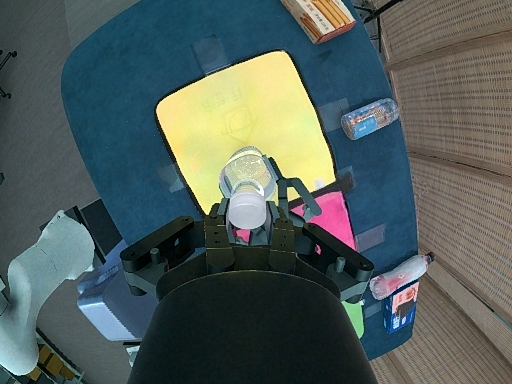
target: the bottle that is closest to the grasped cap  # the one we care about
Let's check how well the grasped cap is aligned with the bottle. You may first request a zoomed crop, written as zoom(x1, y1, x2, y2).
zoom(190, 160, 290, 260)
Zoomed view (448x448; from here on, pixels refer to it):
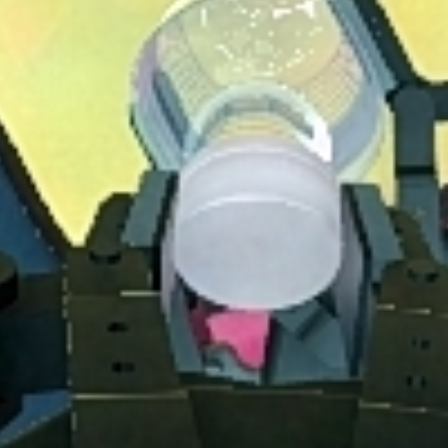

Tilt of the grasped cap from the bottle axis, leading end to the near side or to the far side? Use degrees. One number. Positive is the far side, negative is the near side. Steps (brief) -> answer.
If it were straight, the grasped cap would be seen about 19° from end-on
It's seen about 45° from end-on
Its rear end leans 45 - 19 = 26° to the far side, so its leading end points to the near side
=> -26

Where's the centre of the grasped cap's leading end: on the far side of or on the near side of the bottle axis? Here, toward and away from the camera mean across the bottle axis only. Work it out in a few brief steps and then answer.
Leading end at (258, 195), bottle at (256, 173)
Gap along the axis ≈ 7.8 mm
Pushed straight on, it lands at (258, 182)
Its miss has a component of 9.1 px to the far side
Scale that way ≈ 4.69 px/mm
Offset = 9.1 / 4.69 = 1.9 mm
=> Far side

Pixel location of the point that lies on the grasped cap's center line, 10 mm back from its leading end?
(257, 232)

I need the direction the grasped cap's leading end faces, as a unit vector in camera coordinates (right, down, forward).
[-0.01, -0.66, 0.75]

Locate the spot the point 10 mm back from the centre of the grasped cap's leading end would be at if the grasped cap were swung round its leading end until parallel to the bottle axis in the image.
(258, 212)
